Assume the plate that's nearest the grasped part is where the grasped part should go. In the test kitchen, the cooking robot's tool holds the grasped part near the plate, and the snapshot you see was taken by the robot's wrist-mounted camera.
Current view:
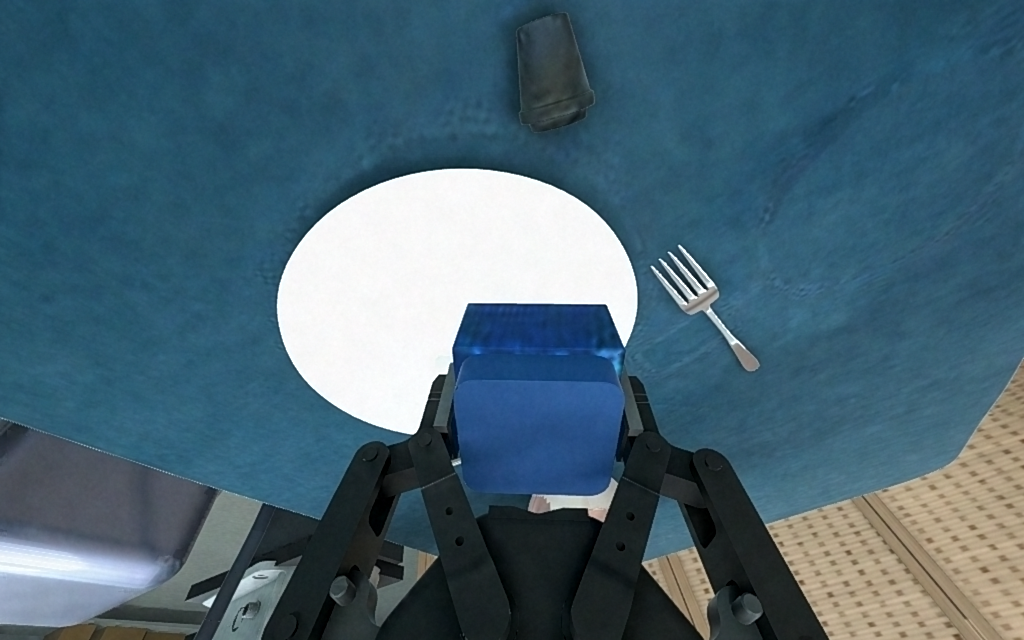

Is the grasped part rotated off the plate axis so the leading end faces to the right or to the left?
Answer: Right

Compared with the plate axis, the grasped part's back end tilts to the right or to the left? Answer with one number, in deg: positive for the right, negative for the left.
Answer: -9

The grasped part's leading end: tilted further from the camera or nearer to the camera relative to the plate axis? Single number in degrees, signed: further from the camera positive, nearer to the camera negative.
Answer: +13

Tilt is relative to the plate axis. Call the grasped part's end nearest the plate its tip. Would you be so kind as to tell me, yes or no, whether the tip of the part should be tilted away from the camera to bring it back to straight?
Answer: No

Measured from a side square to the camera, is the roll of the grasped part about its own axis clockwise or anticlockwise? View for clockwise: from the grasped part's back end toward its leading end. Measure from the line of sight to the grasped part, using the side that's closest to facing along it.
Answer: Clockwise

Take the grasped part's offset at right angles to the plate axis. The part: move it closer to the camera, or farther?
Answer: Farther

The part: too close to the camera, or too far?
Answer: Too close

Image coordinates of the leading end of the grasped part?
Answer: (535, 360)

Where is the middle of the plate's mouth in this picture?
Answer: (469, 343)

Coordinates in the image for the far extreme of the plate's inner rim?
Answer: (489, 432)

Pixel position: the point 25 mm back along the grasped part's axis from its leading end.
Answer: (535, 393)

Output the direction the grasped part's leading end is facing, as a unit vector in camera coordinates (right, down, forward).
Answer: [0.05, -0.48, 0.87]

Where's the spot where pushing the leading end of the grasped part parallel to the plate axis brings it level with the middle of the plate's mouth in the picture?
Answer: (524, 314)

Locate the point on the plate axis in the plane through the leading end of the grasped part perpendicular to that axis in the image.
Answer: (472, 391)
